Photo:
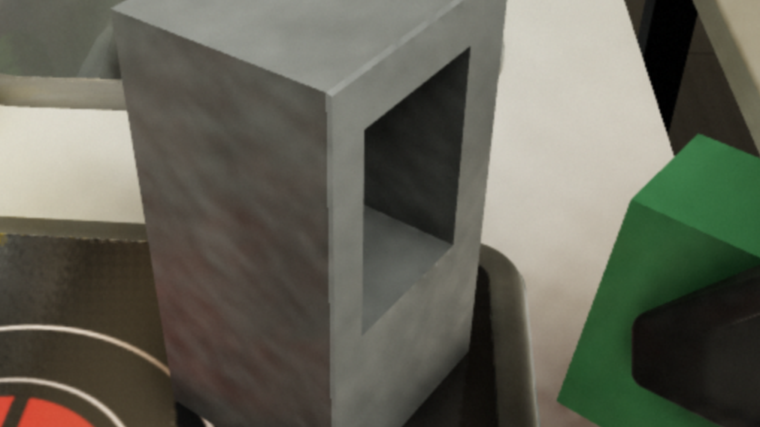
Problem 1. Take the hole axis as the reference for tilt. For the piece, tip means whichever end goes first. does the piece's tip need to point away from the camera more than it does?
yes
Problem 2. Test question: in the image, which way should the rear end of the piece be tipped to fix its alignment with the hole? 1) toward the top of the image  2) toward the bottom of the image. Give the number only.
1
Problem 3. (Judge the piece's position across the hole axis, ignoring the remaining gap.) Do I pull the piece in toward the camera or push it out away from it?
Pull it in toward the camera, 18 mm.
